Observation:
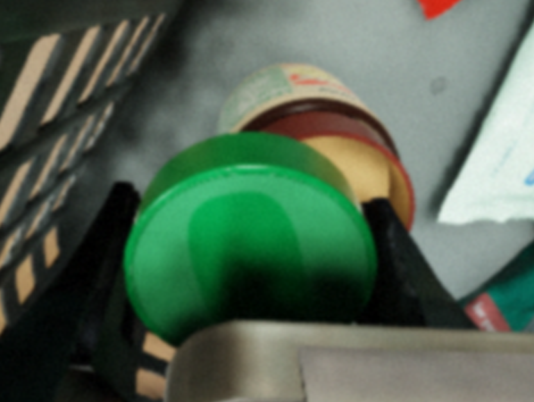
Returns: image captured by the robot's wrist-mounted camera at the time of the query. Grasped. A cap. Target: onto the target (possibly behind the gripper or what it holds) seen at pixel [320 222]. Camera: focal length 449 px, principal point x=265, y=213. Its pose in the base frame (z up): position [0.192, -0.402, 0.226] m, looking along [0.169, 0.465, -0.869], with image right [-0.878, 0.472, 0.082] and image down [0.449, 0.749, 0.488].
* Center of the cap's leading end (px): x=250, y=238
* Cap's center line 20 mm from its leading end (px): x=251, y=279
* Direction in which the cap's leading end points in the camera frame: [-0.05, -0.50, 0.86]
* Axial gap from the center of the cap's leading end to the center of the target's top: 0.0028 m
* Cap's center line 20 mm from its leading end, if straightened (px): x=254, y=278
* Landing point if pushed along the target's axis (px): x=250, y=233
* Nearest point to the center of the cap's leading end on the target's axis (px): x=322, y=227
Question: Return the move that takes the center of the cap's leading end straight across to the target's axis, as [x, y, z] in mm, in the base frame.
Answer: [-20.4, 8.0, 0.0]
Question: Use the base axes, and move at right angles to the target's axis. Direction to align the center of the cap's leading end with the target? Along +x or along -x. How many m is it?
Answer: -x, 0.0204 m
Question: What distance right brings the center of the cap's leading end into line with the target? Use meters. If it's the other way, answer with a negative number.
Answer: +0.0218
